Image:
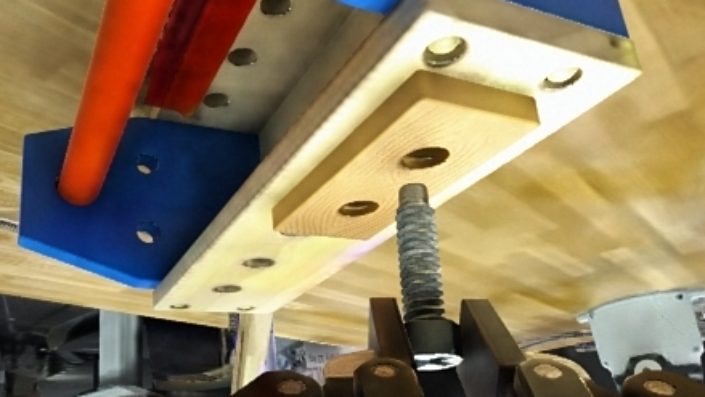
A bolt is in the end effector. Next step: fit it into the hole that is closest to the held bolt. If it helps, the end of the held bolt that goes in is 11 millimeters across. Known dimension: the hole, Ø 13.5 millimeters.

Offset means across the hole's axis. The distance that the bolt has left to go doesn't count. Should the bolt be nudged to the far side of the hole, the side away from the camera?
No
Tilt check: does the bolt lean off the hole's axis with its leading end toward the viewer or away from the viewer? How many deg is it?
away, 3°
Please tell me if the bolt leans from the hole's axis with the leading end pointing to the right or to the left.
right
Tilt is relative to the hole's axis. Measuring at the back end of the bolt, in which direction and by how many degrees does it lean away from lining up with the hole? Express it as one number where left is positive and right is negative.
+3°
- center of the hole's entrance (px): (425, 158)
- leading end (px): (412, 188)
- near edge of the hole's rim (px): (424, 148)
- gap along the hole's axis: 5.9 mm
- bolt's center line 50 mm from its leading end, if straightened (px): (439, 360)
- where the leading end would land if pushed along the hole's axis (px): (409, 169)
